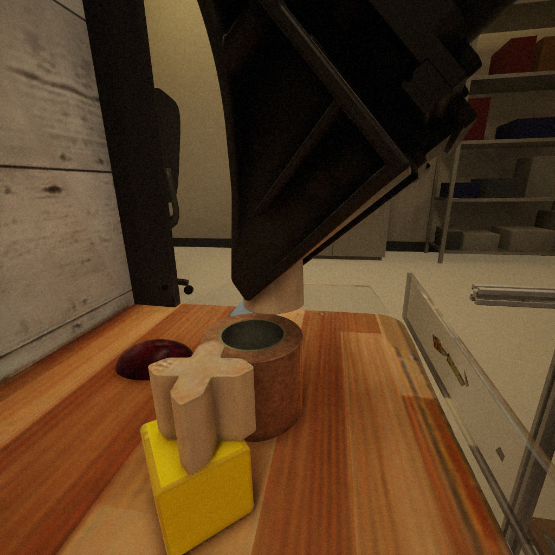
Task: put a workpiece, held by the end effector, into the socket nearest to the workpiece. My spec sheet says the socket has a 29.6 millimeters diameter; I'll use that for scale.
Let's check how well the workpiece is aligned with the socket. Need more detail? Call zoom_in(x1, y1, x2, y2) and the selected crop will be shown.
zoom_in(170, 250, 380, 460)
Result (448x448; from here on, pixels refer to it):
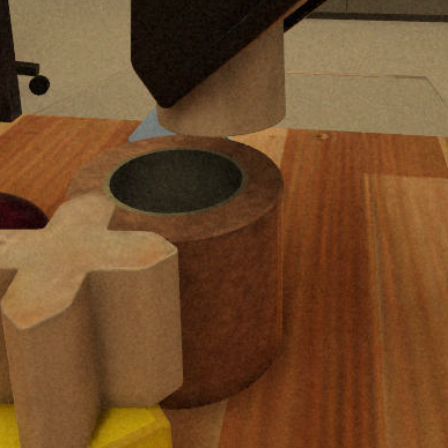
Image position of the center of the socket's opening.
[176, 178]
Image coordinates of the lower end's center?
[221, 116]
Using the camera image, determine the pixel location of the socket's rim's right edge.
[241, 175]
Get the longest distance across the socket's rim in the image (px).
133 px
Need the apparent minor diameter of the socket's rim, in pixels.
63 px
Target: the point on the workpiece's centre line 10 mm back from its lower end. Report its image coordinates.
[219, 72]
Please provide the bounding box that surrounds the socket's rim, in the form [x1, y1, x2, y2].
[109, 149, 242, 213]
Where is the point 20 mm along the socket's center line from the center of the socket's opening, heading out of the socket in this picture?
[172, 95]
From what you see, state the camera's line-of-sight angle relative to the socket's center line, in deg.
62 degrees
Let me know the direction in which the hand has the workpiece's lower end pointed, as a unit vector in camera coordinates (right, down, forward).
[0.05, 0.98, 0.22]
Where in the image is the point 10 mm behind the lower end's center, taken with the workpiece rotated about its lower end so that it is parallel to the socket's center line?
[220, 73]
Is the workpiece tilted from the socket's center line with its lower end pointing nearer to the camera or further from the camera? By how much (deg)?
nearer, 5 degrees
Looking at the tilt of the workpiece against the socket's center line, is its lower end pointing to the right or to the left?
right
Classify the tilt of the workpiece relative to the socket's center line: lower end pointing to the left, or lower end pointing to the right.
right
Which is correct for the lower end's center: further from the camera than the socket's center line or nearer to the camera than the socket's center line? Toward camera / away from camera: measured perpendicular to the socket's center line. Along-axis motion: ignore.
further
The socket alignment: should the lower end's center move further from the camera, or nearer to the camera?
nearer
